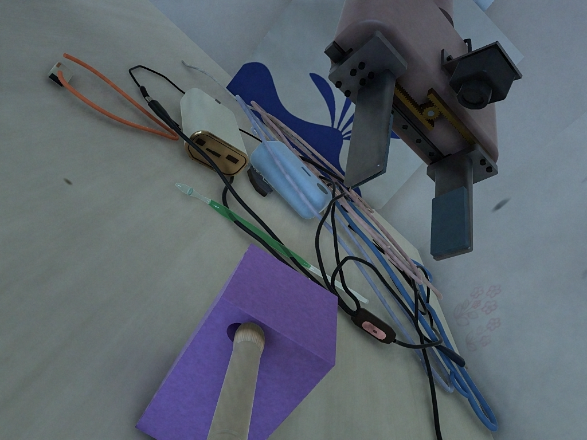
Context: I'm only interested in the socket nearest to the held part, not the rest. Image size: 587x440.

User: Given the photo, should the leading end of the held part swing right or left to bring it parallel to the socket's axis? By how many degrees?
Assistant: right, 4°
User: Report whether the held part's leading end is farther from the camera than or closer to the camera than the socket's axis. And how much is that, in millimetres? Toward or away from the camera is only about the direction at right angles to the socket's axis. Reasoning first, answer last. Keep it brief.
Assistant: Leading end at (251, 330), socket at (241, 335)
Gap along the axis ≈ 0.9 mm
Pushed straight in, it lands at (252, 328)
Its miss has a component of 10.1 px closer to the camera
Scale that way ≈ 2.35 px/mm
Offset = 10.1 / 2.35 = 4.3 mm
So: closer, 4.3 mm
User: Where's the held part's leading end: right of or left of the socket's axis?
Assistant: right
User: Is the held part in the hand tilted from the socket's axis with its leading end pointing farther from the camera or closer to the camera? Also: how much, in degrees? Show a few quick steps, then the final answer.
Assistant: If it were straight, the held part would be seen about 40° from end-on
It's seen about 31° from end-on
Its back end leans 40 - 31 = 9° closer to the camera, so its leading end points farther from the camera
So: farther, 9°
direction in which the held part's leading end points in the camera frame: [0.01, -0.25, 0.97]
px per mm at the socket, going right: 2.9
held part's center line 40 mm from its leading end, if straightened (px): (212, 436)
